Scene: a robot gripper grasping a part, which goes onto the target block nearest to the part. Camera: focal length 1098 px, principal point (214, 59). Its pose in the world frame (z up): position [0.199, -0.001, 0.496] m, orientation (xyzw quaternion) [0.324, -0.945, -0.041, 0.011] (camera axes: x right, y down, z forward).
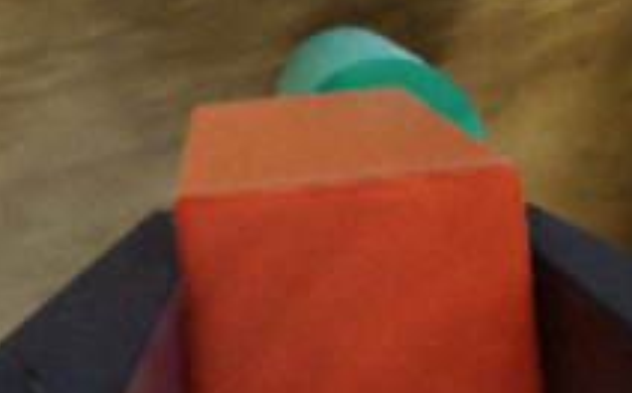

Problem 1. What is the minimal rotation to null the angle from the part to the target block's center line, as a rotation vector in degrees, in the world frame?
[0, 0, 0]
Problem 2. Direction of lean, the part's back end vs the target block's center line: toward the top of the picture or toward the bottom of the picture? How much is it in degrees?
0 degrees
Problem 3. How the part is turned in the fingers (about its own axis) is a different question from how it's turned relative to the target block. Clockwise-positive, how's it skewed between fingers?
-6°
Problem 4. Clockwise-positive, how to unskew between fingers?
+6°
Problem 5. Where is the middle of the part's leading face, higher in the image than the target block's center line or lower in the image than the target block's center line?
Lower
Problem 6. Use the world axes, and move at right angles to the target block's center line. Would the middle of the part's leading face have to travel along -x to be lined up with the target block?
Yes
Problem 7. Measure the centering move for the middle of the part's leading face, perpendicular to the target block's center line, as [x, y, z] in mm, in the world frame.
[-7.1, -11.3, 0.0]
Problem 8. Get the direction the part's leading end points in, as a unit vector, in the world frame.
[-0.01, 0.00, -1.00]
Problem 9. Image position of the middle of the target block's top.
(387, 151)
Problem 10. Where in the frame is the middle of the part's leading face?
(310, 199)
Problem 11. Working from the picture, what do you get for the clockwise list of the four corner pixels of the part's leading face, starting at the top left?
(191, 106), (403, 80), (427, 291), (218, 316)
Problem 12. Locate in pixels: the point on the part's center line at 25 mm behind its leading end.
(327, 244)
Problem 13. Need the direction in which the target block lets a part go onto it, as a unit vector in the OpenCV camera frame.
[0.01, -0.09, 1.00]
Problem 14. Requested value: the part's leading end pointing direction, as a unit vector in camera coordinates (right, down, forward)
[0.01, -0.08, 1.00]
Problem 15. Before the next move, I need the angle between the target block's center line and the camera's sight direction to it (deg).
13
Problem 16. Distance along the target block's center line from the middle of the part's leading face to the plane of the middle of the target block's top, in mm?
Can't tell exactly from nearly end-on: about 0 to 15 mm. A side view would settle it.
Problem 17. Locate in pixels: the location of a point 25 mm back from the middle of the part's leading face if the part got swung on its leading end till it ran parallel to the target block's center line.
(328, 245)
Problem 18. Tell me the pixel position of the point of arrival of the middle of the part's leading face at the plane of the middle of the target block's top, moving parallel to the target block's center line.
(303, 181)
